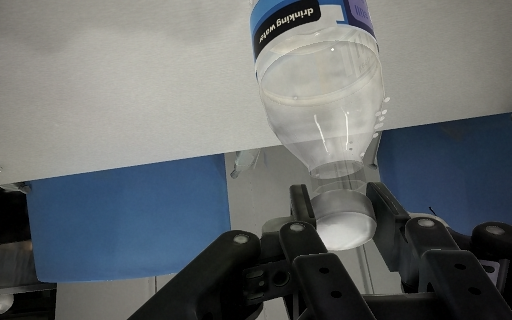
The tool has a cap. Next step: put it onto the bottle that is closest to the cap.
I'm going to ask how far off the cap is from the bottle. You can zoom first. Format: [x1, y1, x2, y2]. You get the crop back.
[280, 140, 410, 270]
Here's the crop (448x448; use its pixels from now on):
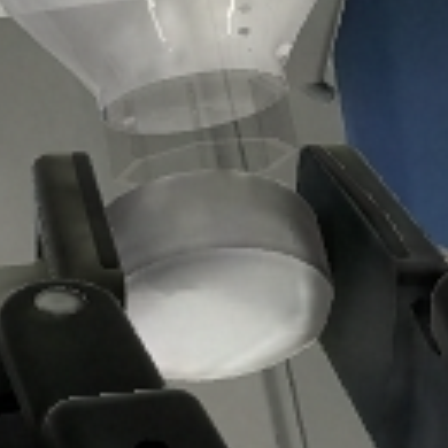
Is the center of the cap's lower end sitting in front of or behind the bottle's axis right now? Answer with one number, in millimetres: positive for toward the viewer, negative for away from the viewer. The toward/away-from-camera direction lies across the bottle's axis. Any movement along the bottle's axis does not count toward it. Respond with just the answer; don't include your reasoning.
4.9
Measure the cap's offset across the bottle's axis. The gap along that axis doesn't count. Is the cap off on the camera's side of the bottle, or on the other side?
the camera's side
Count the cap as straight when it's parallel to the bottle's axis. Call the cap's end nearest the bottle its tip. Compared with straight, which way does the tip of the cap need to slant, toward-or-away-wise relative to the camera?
Toward the camera
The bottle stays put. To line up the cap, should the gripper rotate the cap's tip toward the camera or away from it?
Rotate the tip 23° toward the camera.
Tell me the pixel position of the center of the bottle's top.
(205, 166)
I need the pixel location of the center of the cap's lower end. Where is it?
(196, 239)
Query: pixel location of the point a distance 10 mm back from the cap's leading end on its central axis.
(210, 306)
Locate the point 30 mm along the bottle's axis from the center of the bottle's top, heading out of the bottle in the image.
(249, 397)
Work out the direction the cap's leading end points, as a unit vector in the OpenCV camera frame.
[-0.01, -0.73, 0.69]
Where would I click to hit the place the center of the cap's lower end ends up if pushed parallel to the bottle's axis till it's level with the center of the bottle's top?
(182, 160)
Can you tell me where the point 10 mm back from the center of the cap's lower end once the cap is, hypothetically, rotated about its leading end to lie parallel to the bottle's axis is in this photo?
(211, 318)
